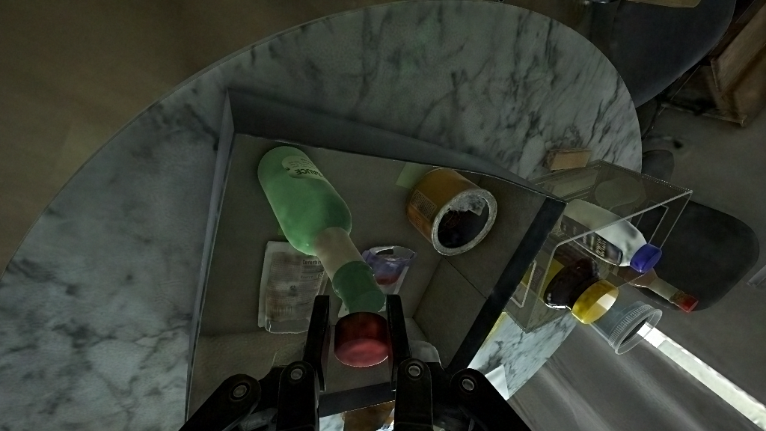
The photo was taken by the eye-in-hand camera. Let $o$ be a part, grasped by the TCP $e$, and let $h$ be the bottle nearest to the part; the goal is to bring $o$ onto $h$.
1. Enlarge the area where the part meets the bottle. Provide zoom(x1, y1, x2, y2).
zoom(270, 250, 400, 380)
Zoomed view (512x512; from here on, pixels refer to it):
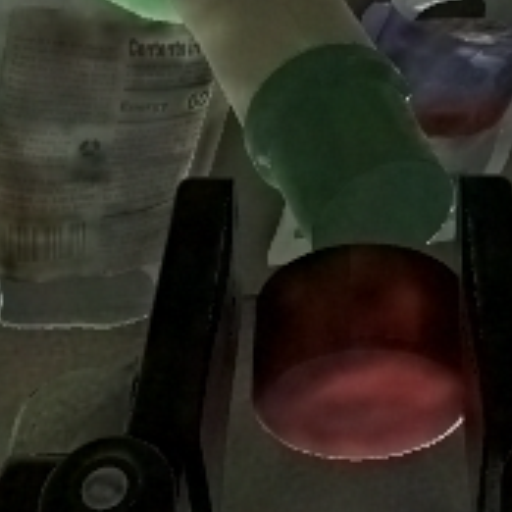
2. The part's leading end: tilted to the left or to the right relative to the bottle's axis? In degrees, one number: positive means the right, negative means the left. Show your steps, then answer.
Leading end at x=362, y=306
10 mm back along its center line: x=363, y=380
If it were straight, that would be at x=393, y=370
The difference has a component of 30.9 px to the left
At about 8.68 px/mm, that's 30.9 / 8.68 = 3.6 mm
Its tail end leans asin(3.6 / 10) = 21° that way, so its leading end points to the right
Answer: +21
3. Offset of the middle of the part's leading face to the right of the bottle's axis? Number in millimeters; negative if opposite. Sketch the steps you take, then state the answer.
Leading end at x=362, y=306, bottle at x=384, y=219
Gap along the axis ≈ 11.6 mm
Pushed straight on, it lands at x=329, y=239
Its miss has a component of 58.6 px to the left
Scale that way ≈ 7.68 px/mm
Offset = 58.6 / 7.68 = 7.6 mm
Answer: -7.6
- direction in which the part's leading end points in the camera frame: [-0.07, -0.59, 0.80]
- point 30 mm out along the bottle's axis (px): x=484, y=402
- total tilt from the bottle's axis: 21 deg
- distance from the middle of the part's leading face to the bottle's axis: 7.9 mm
